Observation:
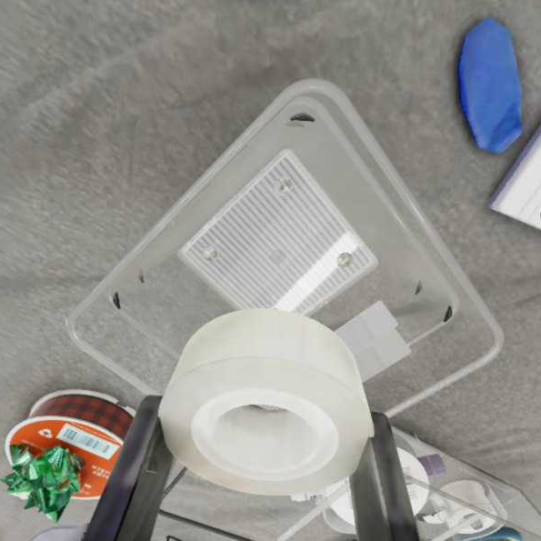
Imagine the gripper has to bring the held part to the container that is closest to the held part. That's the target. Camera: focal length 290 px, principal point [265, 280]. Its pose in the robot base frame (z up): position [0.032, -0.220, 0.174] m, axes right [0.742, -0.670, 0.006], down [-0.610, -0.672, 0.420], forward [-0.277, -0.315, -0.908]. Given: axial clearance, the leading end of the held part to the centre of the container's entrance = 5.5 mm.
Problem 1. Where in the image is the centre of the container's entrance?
[289, 340]

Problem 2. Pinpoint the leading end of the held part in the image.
[267, 380]

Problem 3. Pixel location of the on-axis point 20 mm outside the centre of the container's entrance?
[295, 390]

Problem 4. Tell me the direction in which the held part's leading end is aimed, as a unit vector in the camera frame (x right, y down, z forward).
[0.07, -0.48, 0.87]

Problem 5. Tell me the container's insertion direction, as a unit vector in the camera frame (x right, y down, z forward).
[-0.01, -0.42, 0.91]

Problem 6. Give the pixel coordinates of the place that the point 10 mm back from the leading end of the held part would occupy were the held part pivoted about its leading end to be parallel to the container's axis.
[267, 407]

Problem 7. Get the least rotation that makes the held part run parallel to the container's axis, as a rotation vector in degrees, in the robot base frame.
[0, 6, 0]

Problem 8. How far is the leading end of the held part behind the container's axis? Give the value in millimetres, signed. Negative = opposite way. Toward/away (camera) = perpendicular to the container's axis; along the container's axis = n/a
+10.5

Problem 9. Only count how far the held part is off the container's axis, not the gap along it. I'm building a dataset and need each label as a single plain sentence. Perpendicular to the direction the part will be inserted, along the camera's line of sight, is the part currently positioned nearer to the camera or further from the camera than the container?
It is positioned further from the camera.

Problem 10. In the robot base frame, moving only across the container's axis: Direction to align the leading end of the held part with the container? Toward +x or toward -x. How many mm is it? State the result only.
12.4 mm +x

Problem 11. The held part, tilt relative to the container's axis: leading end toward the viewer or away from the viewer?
Toward

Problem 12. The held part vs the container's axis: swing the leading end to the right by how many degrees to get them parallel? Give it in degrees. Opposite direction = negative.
-4.6

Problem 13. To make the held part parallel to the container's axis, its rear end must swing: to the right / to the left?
Right
